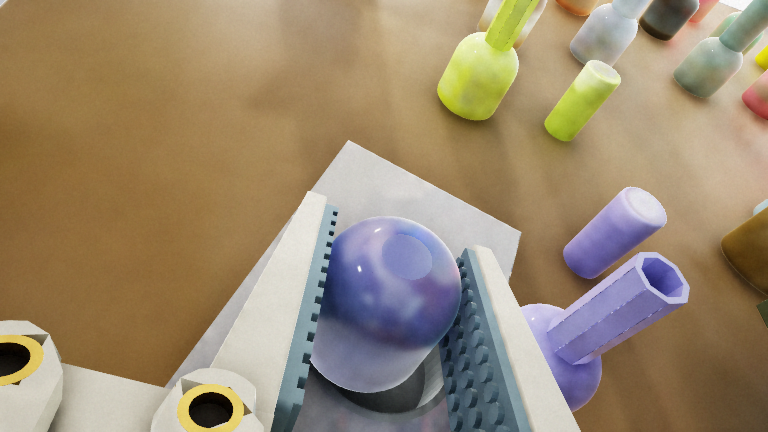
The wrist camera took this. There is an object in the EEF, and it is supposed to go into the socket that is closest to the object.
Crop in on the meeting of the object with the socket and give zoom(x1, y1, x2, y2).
zoom(220, 82, 570, 432)
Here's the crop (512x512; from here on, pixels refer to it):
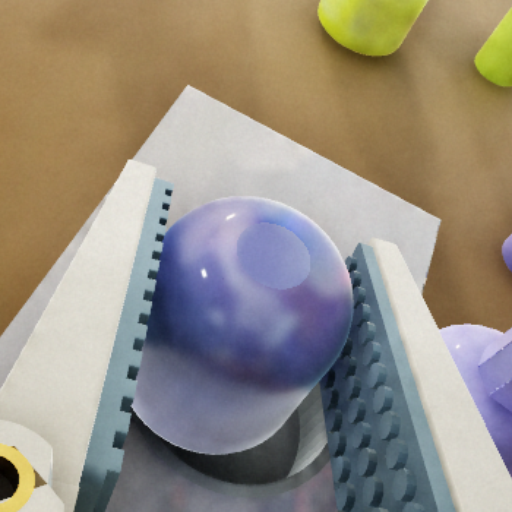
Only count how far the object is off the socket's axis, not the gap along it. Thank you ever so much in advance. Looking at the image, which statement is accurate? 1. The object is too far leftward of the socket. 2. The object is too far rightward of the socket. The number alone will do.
1
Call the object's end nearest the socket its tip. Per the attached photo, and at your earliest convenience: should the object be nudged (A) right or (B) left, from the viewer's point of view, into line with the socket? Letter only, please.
A
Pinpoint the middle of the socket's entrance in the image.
[240, 373]
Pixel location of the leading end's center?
[207, 365]
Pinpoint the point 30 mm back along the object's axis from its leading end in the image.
[267, 264]
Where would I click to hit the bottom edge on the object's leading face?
[204, 457]
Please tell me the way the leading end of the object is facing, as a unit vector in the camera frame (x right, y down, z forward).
[-0.30, 0.61, 0.74]
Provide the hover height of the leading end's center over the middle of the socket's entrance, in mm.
2.1 mm
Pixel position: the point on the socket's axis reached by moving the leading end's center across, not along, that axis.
[244, 368]
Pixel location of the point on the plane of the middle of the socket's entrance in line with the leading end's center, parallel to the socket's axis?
[203, 370]
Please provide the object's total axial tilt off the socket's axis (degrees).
1°
